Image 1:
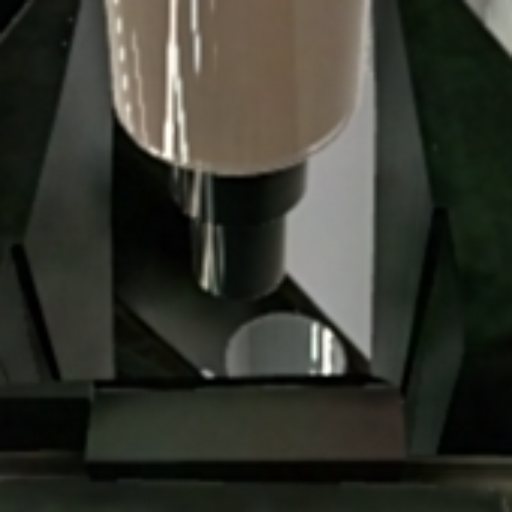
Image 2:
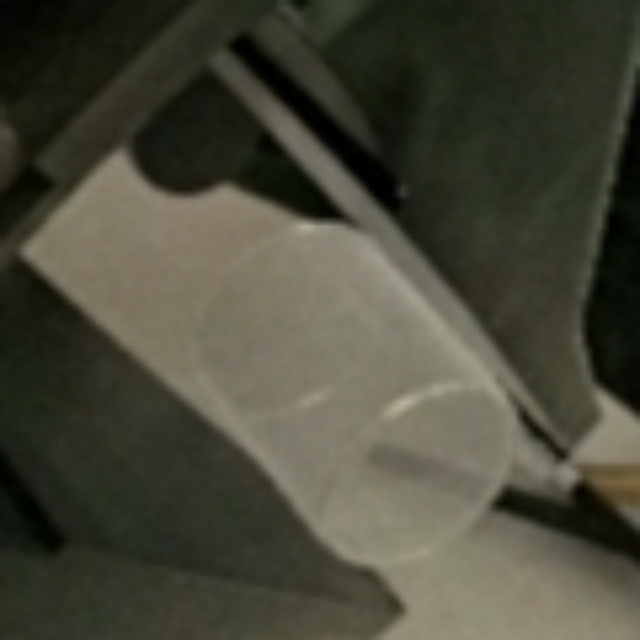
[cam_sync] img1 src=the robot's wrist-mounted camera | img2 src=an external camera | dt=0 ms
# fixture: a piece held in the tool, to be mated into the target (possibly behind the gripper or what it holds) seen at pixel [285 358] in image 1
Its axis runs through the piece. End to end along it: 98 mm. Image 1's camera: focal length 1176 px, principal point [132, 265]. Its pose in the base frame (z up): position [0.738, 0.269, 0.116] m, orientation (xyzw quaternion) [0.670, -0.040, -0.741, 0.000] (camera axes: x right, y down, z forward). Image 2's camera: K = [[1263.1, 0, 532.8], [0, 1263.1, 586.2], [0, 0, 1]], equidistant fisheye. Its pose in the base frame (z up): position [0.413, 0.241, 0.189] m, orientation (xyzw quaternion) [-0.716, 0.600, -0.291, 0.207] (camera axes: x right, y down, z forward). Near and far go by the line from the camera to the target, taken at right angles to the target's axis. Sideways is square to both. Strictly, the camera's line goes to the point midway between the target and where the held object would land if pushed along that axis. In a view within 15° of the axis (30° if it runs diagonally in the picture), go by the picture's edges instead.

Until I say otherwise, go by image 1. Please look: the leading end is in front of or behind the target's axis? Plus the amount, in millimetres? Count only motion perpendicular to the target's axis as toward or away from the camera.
1.0 mm in front
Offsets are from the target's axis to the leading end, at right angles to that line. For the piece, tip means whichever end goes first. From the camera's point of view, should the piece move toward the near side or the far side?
Toward the far side.
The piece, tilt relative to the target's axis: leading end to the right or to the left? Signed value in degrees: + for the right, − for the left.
1
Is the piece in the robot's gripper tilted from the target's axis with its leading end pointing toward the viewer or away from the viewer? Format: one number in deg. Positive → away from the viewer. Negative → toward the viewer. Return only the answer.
-1
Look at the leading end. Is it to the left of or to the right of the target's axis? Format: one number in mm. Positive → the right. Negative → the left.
-8.7
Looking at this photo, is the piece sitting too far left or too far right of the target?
It's sitting too far left.
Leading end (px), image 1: [239, 270]
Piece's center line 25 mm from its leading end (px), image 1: [238, 161]
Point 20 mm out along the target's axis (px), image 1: [288, 288]
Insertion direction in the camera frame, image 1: [0.06, 0.69, 0.72]
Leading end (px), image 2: [200, 138]
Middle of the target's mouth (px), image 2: [293, 321]
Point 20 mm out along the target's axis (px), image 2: [216, 228]
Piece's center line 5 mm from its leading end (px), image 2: [183, 120]
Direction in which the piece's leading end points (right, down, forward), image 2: [0.57, 0.66, -0.49]
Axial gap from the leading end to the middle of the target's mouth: 25.5 mm
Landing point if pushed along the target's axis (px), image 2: [299, 247]
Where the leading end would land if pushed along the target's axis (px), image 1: [239, 361]
